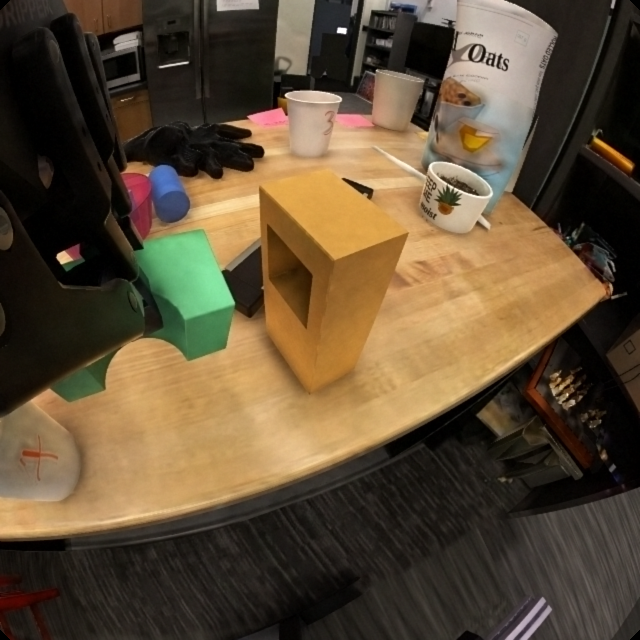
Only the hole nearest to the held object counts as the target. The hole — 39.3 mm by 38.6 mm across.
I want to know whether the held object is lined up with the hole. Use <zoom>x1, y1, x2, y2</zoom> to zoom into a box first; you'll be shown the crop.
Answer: <zoom>120, 150, 410, 440</zoom>
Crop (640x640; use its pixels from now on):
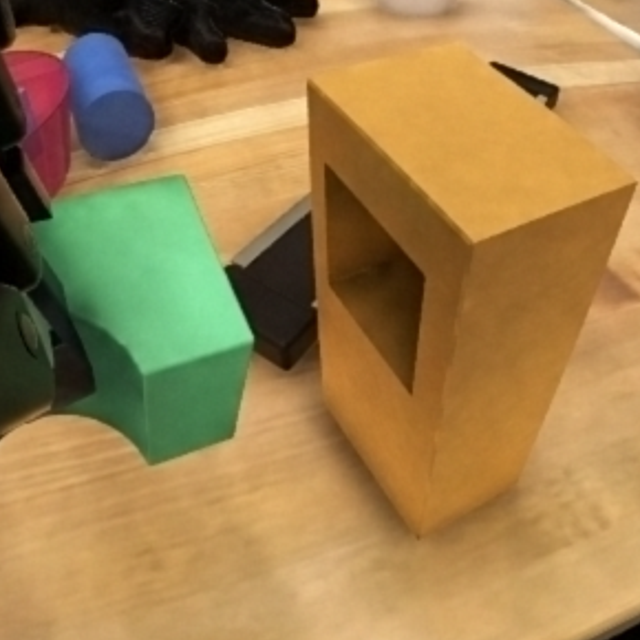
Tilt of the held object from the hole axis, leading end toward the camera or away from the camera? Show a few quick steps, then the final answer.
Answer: If it were straight, the held object would be seen about 83° from end-on
It's seen about 76° from end-on
Its rear end leans 83 - 76 = 7° toward the camera, so its leading end points away from the camera
Answer: away
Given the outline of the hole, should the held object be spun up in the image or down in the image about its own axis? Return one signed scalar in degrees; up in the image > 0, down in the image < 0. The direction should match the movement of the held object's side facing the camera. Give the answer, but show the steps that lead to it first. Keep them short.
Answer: Across its leading end, its midline runs from [179, 236] to [244, 396]
Matched to the hole, that would run from [179, 250] to [246, 383]
So it's rolled about 12° down in the image
Answer: +12
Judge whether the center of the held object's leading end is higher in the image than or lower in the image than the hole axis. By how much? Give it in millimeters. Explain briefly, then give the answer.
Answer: Leading end at [208, 310], hole at [368, 280]
Gap along the axis ≈ 35.2 mm
Pushed straight in, it lands at [371, 244]
Its miss has a component of 32.7 px up in the image
Scale that way ≈ 4.79 px/mm
Offset = 32.7 / 4.79 = 6.8 mm
Answer: 6.8 mm higher
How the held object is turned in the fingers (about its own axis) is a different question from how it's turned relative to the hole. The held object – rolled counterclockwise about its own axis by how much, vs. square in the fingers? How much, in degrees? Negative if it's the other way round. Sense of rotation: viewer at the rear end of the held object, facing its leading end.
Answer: -2
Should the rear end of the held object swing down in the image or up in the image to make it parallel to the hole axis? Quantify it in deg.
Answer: 8° down
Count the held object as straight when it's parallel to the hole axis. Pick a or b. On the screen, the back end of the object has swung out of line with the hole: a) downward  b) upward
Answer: b
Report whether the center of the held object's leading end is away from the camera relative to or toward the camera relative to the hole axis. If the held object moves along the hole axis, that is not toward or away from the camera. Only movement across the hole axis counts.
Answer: toward
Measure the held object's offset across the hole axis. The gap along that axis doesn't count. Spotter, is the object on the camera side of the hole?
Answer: Yes
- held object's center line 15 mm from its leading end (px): [132, 331]
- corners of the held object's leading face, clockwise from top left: [185, 170], [257, 340], [235, 438], [176, 290]
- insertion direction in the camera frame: [0.82, -0.41, 0.39]
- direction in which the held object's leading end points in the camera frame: [0.81, -0.28, 0.52]
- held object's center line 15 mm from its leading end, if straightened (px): [135, 343]
